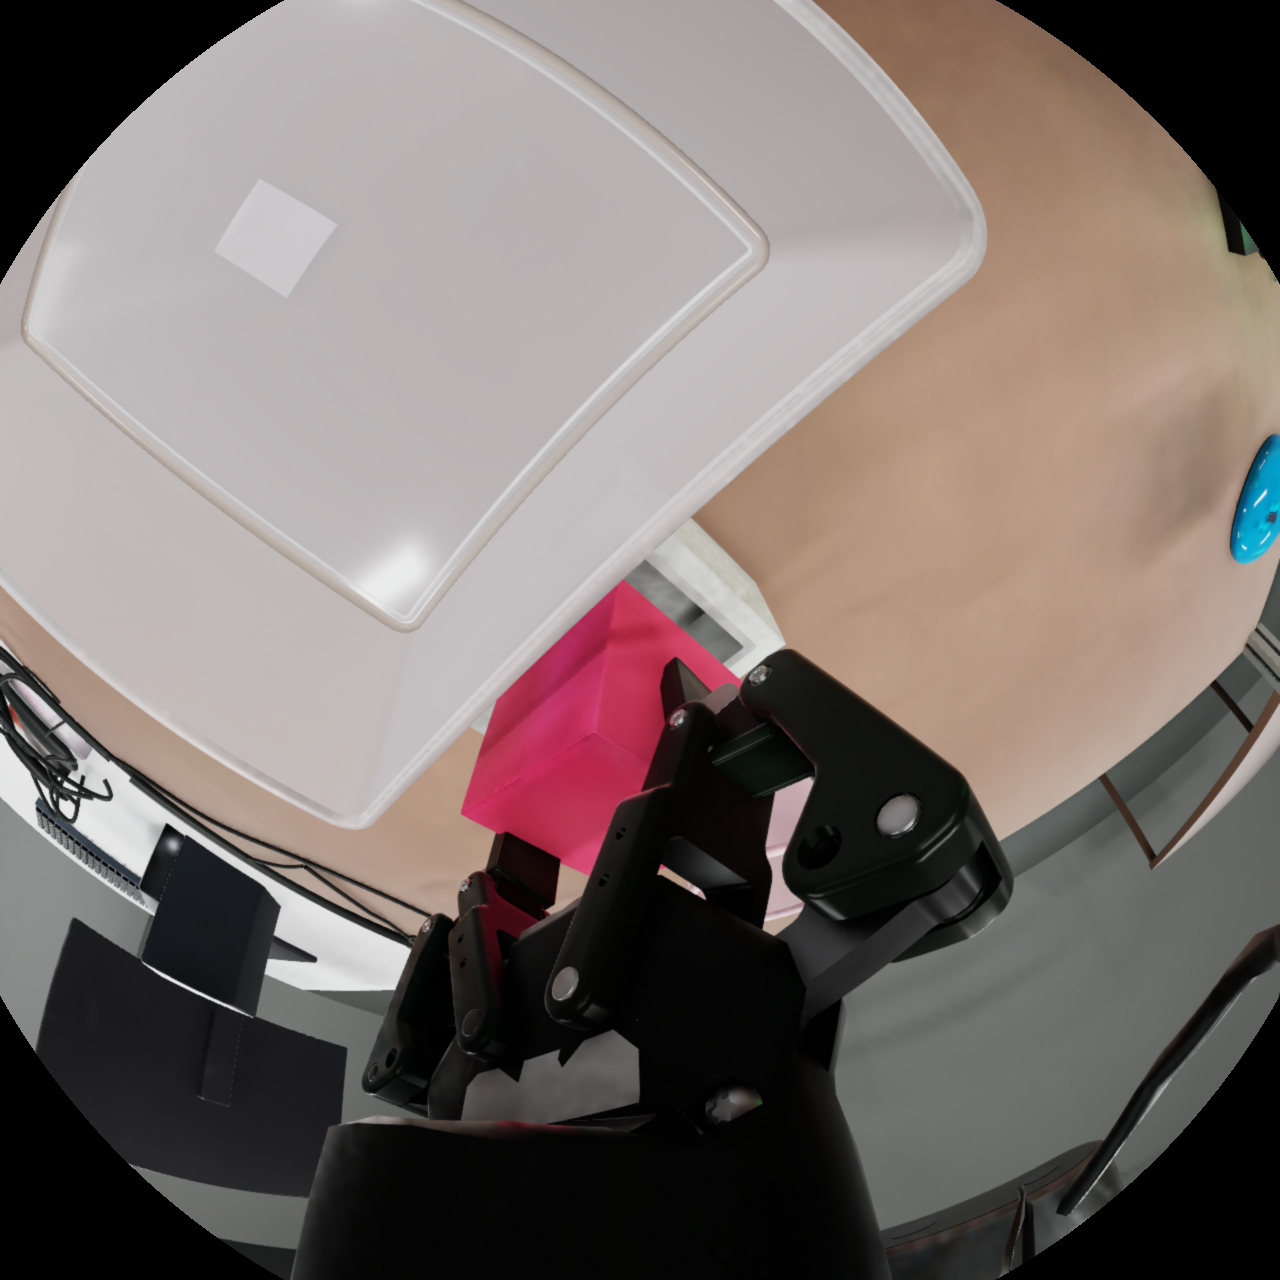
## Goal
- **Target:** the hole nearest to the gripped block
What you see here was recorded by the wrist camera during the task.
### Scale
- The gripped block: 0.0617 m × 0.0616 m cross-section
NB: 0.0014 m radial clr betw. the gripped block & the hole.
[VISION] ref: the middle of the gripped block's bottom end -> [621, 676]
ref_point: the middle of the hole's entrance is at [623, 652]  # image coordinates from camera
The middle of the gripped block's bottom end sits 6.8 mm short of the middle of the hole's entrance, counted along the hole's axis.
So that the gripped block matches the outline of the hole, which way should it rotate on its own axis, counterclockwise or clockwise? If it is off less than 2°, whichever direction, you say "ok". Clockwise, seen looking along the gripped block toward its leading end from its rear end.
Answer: ok
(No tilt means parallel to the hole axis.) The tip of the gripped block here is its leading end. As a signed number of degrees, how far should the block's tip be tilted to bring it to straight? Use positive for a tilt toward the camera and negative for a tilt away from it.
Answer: -1.7°
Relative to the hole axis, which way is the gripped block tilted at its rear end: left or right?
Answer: Left
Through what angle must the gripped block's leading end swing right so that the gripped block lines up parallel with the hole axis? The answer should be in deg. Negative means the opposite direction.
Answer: -8.1
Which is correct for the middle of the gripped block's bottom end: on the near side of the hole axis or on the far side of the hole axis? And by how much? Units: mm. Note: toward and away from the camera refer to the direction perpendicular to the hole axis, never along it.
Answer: 5.2 mm to the far side
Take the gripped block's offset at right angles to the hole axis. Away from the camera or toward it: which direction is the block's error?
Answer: Away from the camera.
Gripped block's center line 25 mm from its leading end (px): [615, 729]
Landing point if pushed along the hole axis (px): [620, 663]
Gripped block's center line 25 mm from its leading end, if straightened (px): [626, 727]
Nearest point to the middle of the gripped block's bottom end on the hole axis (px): [624, 664]
